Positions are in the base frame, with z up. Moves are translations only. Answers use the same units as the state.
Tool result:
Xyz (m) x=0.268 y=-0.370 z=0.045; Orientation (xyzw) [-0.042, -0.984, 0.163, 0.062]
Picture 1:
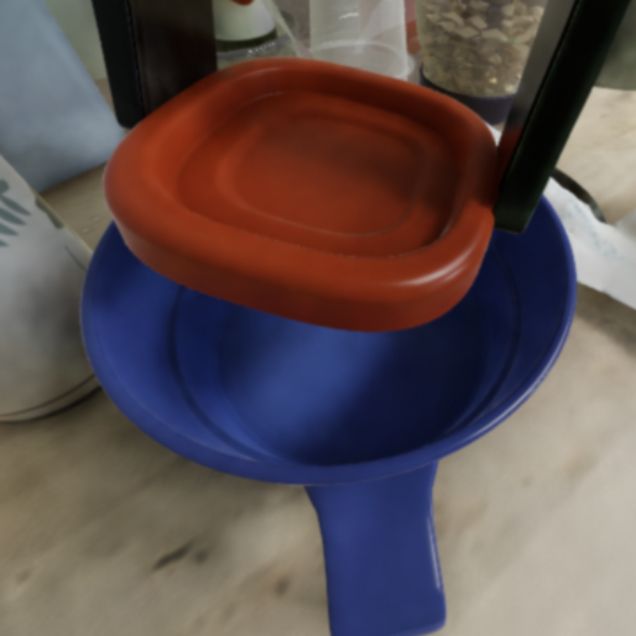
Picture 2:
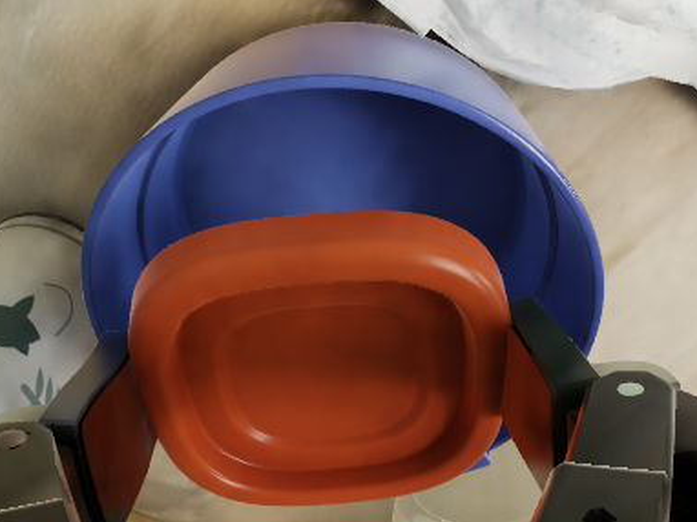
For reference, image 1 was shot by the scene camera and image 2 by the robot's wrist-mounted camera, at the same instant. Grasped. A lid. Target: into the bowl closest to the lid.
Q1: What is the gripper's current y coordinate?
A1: -0.370
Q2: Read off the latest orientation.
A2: [-0.042, -0.984, 0.163, 0.062]
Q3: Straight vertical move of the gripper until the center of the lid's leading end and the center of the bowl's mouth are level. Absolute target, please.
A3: x=0.268 y=-0.370 z=0.034
